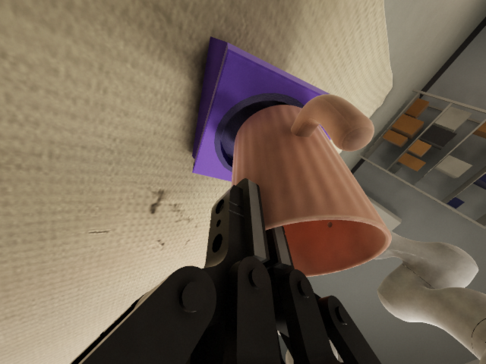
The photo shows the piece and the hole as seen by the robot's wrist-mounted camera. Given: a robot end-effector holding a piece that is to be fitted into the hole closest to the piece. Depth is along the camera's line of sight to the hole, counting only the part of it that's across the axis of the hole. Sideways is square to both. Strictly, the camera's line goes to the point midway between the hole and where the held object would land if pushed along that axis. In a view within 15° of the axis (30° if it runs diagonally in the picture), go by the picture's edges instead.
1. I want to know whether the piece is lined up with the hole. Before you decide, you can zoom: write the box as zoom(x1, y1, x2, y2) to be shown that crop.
zoom(80, 20, 380, 320)
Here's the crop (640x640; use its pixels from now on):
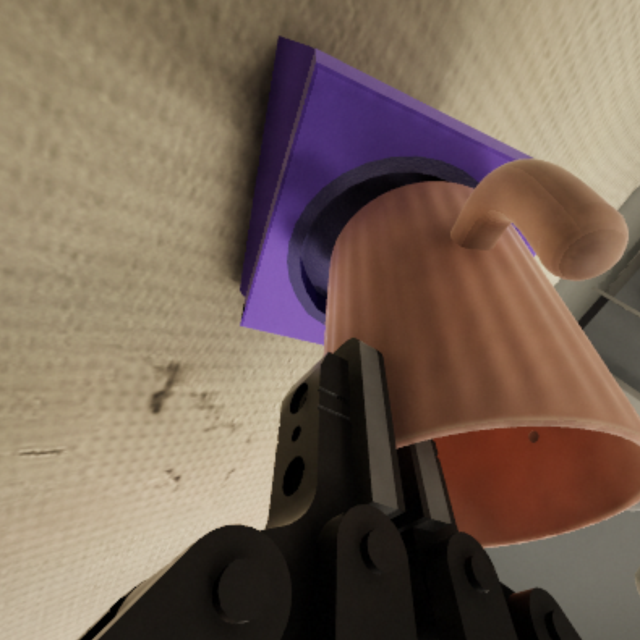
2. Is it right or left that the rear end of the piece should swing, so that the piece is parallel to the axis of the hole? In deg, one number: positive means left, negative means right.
-3
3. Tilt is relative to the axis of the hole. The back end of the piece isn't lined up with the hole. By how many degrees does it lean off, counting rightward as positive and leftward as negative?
-3°
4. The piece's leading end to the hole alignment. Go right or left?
Left
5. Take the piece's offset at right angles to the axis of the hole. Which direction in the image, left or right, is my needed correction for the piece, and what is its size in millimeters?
Left, 10 mm
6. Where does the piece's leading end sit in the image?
(419, 268)
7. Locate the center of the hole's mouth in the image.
(393, 267)
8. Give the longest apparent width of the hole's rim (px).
191
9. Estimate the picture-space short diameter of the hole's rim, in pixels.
155
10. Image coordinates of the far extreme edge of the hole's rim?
(413, 328)
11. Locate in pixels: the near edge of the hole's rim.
(364, 180)
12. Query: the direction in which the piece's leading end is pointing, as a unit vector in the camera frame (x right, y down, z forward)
[-0.02, -0.74, 0.68]
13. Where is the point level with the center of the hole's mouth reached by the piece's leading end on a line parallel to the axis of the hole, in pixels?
(416, 260)
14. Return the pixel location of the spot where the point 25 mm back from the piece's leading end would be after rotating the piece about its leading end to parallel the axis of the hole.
(432, 307)
